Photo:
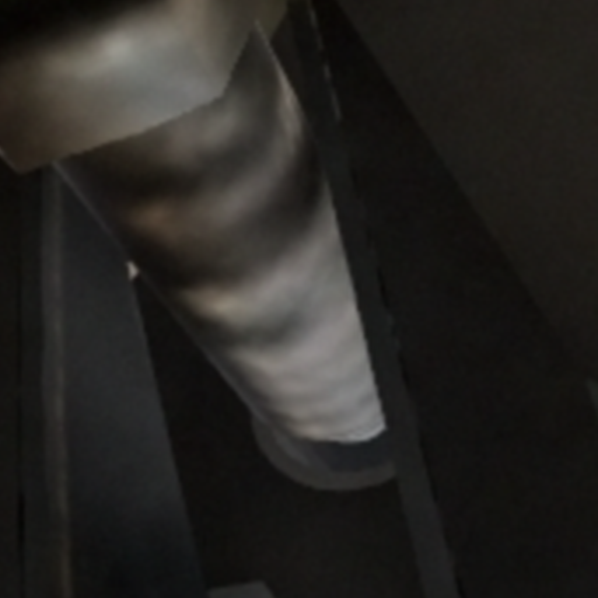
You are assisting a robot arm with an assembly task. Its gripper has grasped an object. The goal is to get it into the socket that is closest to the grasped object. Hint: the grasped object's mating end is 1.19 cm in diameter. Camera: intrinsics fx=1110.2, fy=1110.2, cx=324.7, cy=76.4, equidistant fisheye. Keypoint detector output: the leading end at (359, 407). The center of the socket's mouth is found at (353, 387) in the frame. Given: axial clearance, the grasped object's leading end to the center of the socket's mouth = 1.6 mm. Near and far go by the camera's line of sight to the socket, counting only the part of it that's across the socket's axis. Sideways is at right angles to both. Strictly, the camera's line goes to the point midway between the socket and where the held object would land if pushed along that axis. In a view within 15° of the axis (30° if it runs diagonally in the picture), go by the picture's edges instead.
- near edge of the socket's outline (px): (402, 453)
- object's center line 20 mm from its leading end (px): (260, 258)
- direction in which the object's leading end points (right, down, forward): [0.31, 0.66, 0.69]
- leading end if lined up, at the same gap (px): (346, 378)
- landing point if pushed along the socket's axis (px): (366, 416)

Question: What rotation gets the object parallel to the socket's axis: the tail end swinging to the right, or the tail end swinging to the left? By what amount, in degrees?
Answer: left, 1.5°

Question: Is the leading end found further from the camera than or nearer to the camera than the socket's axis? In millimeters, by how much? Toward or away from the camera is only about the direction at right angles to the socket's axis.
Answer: nearer, 2.7 mm
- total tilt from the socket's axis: 1.5°
